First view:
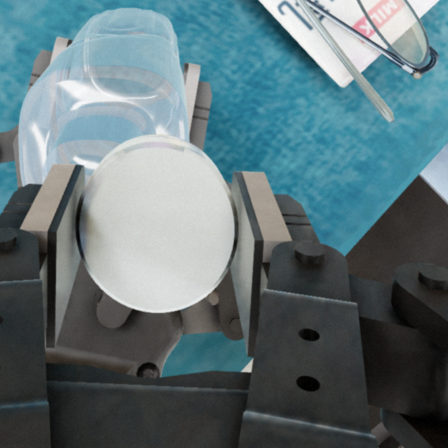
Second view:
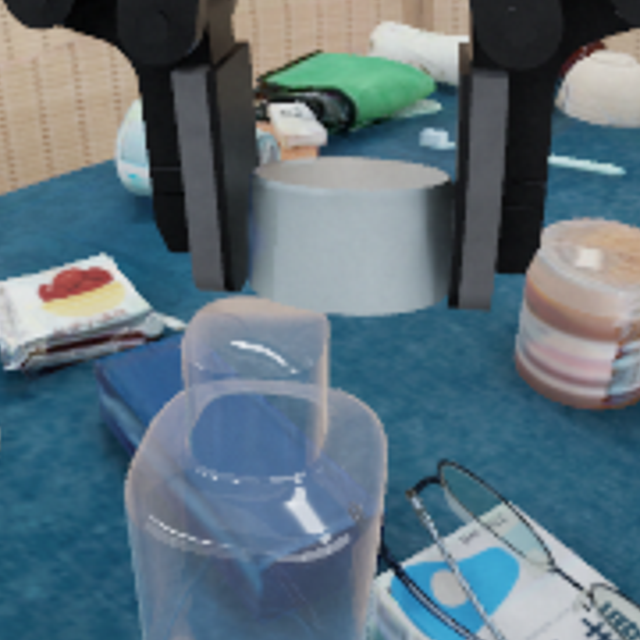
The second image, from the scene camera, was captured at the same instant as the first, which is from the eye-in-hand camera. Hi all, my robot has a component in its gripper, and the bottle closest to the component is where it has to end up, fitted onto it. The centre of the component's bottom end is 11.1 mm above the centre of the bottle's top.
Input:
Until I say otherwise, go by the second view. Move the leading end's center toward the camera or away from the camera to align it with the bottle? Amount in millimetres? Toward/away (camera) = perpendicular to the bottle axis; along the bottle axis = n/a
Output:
away, 2.3 mm

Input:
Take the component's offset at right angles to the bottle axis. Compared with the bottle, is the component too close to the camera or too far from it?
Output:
Too close

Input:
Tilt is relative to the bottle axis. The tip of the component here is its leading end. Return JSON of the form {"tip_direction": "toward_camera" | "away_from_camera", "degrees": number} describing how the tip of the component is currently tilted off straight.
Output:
{"tip_direction": "toward_camera", "degrees": 12}

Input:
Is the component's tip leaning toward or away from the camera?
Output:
It's leaning toward the camera.

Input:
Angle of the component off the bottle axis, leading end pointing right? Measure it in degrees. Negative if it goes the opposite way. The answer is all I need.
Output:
-3

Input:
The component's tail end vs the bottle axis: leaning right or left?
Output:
right
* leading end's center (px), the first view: (157, 209)
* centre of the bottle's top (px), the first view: (92, 190)
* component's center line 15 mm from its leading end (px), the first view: (157, 224)
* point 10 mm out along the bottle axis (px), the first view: (88, 207)
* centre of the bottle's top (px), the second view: (255, 332)
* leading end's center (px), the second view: (348, 281)
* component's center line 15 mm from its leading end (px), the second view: (351, 191)
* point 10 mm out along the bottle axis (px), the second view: (253, 282)
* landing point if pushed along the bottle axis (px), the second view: (347, 338)
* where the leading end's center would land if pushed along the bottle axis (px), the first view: (158, 190)

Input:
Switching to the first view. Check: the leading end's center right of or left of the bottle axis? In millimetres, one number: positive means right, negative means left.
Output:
15.9

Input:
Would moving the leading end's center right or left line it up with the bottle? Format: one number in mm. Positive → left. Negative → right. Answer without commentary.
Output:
15.9

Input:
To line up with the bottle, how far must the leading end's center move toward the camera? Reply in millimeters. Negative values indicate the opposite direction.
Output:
-2.6

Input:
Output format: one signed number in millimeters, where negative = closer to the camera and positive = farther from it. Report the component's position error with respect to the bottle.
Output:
-2.6
